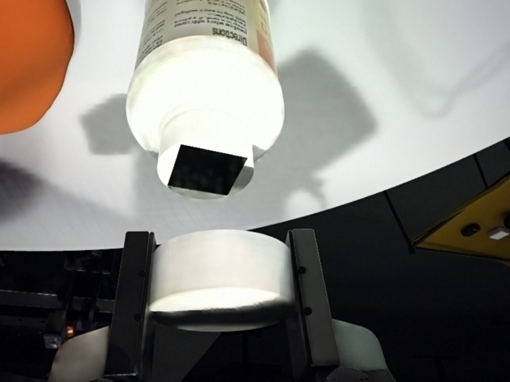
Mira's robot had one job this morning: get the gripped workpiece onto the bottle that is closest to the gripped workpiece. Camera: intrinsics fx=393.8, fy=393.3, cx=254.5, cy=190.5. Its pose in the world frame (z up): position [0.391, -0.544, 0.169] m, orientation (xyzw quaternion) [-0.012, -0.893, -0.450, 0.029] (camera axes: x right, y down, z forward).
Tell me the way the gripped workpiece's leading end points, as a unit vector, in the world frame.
[-0.02, -0.07, -1.00]

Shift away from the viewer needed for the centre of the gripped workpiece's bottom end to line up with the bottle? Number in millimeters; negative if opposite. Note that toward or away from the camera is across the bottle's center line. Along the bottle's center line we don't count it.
-3.9

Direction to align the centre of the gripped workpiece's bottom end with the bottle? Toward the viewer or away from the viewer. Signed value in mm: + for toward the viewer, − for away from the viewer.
3.9

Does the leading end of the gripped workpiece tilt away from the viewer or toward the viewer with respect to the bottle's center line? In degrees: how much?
Toward, 4.2 degrees

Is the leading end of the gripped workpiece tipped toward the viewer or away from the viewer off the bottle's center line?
Toward

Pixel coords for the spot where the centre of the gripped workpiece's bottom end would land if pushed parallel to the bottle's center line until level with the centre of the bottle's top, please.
x=221, y=179

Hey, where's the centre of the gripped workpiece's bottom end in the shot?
x=223, y=260

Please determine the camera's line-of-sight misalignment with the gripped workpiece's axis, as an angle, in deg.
67.6 degrees

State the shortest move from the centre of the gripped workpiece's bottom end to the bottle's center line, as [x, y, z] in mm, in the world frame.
[4.8, -4.3, 0.0]

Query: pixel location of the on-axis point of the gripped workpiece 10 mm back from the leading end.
x=223, y=294

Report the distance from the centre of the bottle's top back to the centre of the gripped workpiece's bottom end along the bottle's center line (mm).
29.7 mm

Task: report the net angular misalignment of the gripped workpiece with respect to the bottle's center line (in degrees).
4.3 degrees
